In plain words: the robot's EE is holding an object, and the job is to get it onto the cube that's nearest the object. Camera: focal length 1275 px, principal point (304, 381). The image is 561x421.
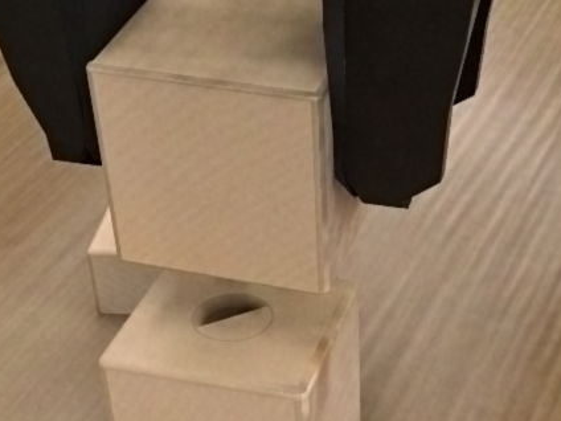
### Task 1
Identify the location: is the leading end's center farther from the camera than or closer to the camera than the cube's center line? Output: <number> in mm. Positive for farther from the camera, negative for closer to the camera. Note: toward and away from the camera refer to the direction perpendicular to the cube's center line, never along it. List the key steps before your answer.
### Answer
Leading end at (256, 218), cube at (232, 316)
Gap along the axis ≈ 13.9 mm
Pushed straight on, it lands at (262, 298)
Its miss has a component of 15.4 px farther from the camera
Scale that way ≈ 3.84 px/mm
Offset = 15.4 / 3.84 = 4.0 mm
=> +4.0
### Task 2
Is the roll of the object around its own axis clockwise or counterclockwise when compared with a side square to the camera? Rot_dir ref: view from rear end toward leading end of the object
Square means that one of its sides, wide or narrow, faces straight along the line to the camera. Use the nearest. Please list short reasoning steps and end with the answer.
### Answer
Across its leading end, its midline runs from (157, 203) to (360, 234)
Square to the camera, that would run from (148, 227) to (364, 210)
So it's rolled about 23° clockwise
=> clockwise
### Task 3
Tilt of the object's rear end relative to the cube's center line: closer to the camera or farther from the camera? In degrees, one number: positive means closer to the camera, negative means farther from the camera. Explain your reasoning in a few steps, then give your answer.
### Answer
Leading end at (256, 218)
20 mm back along its center line: (246, 92)
If it were straight, that would be at (246, 89)
The difference has a component of 3.6 px closer to the camera
At about 3.29 px/mm, that's 3.6 / 3.29 = 1.1 mm
Its rear end leans asin(1.1 / 20) = 3° that way, so its leading end points farther from the camera
=> +3
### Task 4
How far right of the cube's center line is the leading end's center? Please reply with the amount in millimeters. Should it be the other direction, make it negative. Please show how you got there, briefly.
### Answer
Leading end at (256, 218), cube at (232, 316)
Gap along the axis ≈ 13.9 mm
Pushed straight on, it lands at (262, 298)
Its miss has a component of 31.3 px right
Scale that way ≈ 6.74 px/mm
Offset = 31.3 / 6.74 = 4.6 mm
=> +4.6
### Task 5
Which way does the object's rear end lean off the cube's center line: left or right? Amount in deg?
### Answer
0°
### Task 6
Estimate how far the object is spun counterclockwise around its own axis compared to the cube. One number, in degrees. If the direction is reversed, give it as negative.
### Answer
-1
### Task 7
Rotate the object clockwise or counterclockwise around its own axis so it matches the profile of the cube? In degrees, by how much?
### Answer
1° counterclockwise
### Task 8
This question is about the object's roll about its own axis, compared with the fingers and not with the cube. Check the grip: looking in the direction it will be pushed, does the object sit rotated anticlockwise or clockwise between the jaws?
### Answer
It sits rotated clockwise between the jaws.
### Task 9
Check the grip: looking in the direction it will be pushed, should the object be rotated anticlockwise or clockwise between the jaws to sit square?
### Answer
It should be rotated anticlockwise between the jaws.
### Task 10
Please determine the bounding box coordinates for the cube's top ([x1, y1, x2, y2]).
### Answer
[92, 250, 362, 394]
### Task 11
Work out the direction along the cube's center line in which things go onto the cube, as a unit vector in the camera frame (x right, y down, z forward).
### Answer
[0.04, 0.79, 0.62]
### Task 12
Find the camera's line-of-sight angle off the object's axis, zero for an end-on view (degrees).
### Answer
56
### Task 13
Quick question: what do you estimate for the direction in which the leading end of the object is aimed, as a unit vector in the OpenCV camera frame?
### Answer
[0.04, 0.75, 0.66]
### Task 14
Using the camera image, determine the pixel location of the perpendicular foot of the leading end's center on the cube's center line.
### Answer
(225, 235)
